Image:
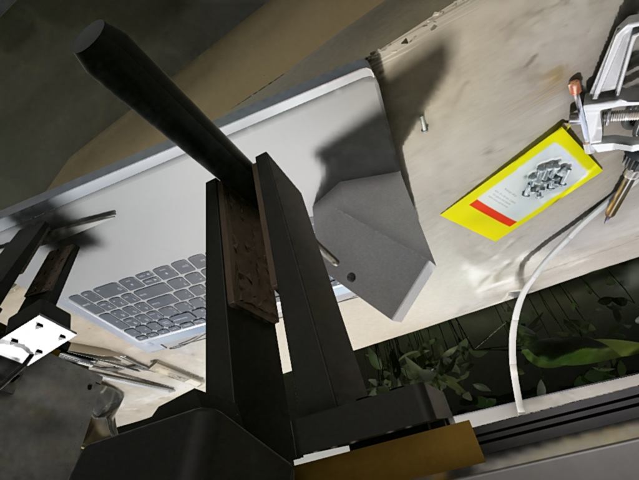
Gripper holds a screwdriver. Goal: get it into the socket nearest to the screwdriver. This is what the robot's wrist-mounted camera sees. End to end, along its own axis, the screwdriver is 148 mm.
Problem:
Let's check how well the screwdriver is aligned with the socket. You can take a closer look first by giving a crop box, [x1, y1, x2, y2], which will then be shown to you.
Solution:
[280, 220, 380, 320]
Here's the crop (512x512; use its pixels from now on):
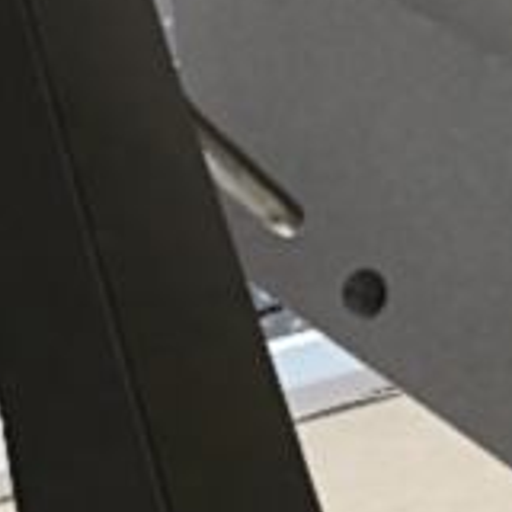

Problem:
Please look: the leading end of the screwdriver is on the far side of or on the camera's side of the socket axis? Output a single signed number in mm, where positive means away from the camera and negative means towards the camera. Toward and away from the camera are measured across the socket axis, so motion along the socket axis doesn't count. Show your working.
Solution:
Leading end at x=301, y=231, socket at x=364, y=294
Gap along the axis ≈ 21.1 mm
Pushed straight in, it lands at x=381, y=265
Its miss has a component of 5.1 px towards the camera
Scale that way ≈ 7.6 px/mm
Offset = 5.1 / 7.6 = 0.7 mm
Final answer: -0.7

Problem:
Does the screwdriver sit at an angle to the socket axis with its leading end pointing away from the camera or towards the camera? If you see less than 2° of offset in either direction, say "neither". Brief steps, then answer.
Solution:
Leading end at x=301, y=231
20 mm back along its center line: x=231, y=167
If it were straight, that would be at x=211, y=192
The difference has a component of 8.0 px towards the camera
At about 8.51 px/mm, that's 8.0 / 8.51 = 0.9 mm
Its tail end leans asin(0.9 / 20) = 3° that way, so its leading end points away from the camera
Final answer: Away

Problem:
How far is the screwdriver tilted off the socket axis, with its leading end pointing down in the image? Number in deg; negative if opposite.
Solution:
9

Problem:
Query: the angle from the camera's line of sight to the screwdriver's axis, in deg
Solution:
28°

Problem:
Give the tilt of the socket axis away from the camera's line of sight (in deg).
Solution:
27°
